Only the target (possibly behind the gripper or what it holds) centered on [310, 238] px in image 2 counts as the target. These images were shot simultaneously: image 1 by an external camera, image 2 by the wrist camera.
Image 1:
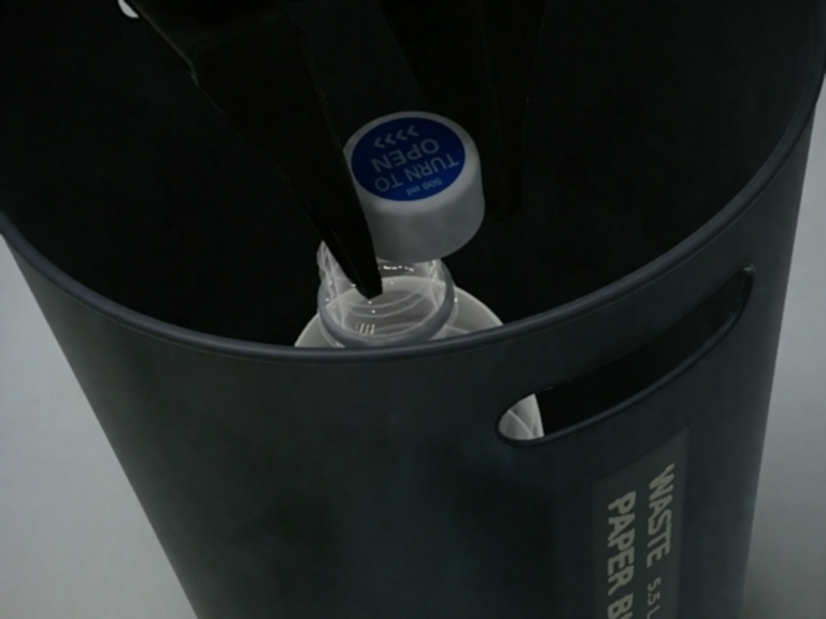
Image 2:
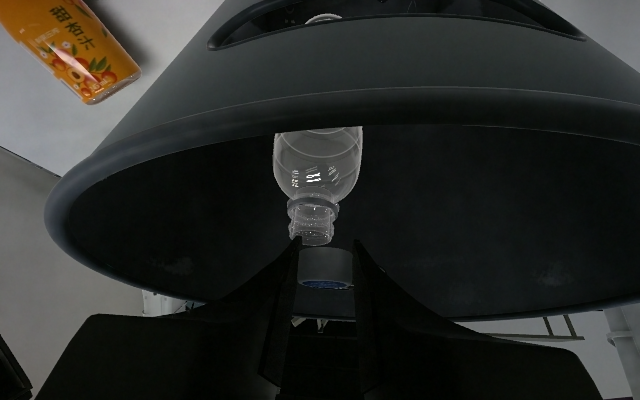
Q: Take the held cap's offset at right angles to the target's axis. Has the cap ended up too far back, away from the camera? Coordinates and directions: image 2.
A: Yes

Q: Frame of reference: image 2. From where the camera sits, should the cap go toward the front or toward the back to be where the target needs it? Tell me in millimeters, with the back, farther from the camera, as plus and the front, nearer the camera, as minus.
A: -2.7 mm

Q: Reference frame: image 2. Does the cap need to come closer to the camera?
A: Yes.

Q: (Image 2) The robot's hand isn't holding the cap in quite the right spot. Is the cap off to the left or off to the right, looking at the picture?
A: It's off to the right.

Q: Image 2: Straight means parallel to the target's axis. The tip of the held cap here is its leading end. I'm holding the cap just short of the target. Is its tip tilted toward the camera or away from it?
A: Toward the camera.

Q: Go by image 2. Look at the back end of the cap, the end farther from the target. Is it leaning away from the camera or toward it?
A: Away

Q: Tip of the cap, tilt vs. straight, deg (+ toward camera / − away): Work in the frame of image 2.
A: 4°
